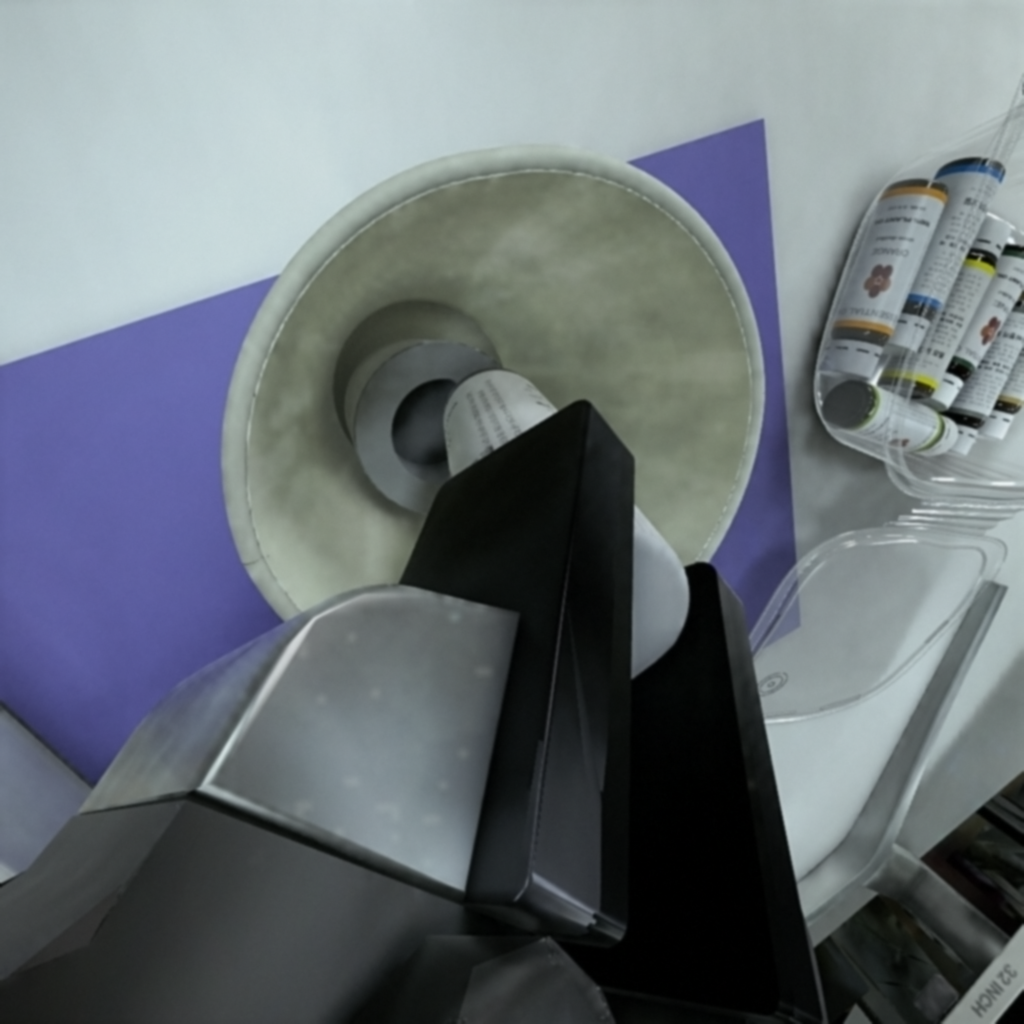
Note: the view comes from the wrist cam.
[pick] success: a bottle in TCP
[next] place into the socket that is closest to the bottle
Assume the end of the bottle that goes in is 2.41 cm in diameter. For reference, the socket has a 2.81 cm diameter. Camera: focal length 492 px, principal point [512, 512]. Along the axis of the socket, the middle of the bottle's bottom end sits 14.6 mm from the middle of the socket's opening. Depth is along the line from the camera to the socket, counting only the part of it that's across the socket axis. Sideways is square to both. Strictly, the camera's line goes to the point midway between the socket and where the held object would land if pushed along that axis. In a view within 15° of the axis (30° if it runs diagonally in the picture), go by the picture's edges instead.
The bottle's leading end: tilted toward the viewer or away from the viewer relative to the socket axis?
away
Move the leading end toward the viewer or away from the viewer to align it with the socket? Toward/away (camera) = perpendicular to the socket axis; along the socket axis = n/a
toward
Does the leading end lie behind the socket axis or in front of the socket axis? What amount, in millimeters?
behind, 4 mm
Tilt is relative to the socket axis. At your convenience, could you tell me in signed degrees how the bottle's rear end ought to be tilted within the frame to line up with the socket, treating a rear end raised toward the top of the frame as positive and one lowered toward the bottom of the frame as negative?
+11°
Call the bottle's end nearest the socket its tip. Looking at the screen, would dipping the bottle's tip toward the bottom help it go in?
Yes
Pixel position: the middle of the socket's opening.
[445, 433]
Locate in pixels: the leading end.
[492, 416]
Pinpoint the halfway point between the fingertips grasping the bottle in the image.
[592, 542]
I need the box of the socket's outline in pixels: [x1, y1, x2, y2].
[391, 378, 495, 484]
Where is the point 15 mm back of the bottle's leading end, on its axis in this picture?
[502, 434]
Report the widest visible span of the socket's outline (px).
106 px
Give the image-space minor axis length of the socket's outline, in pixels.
102 px
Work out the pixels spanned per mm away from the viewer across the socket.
3.7
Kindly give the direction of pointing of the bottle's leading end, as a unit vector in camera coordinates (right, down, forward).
[-0.17, -0.43, 0.89]
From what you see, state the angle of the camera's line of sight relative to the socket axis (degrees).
17 degrees
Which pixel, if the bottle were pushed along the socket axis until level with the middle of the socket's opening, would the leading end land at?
[475, 408]
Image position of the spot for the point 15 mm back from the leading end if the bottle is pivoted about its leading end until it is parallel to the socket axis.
[515, 427]
